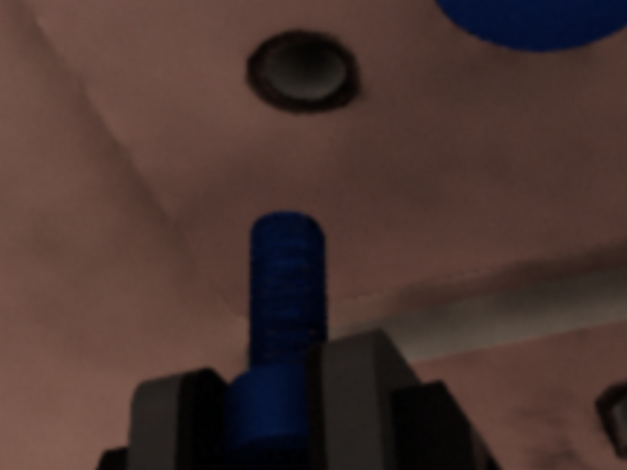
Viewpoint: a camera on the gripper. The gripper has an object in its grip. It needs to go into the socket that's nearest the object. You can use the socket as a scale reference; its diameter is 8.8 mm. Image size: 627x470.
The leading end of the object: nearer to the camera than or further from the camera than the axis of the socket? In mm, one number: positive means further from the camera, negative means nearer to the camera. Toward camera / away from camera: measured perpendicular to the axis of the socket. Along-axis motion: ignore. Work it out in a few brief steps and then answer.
Leading end at (287, 233), socket at (305, 74)
Gap along the axis ≈ 12.5 mm
Pushed straight in, it lands at (290, 151)
Its miss has a component of 78.1 px further from the camera
Scale that way ≈ 6.4 px/mm
Offset = 78.1 / 6.4 = 12.2 mm
So: 12.2
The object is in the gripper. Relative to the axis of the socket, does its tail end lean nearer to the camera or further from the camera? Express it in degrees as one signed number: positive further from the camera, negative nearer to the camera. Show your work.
If it were straight, the object would be seen about 49° from end-on
It's seen about 53° from end-on
Its tail end leans 53 - 49 = 4° further from the camera, so its leading end points nearer to the camera
So: 4
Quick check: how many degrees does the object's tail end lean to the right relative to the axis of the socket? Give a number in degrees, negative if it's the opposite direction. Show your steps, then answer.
Leading end at (287, 233)
20 mm back along its center line: (288, 393)
If it were straight, that would be at (281, 387)
The difference has a component of 7.1 px to the right
At about 10.12 px/mm, that's 7.1 / 10.12 = 0.7 mm
Its tail end leans asin(0.7 / 20) = 2° that way, so its leading end points to the left
So: 2
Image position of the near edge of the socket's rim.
(306, 43)
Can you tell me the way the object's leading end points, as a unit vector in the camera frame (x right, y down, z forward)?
[0.00, -0.75, 0.66]
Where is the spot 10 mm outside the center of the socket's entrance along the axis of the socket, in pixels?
(303, 139)
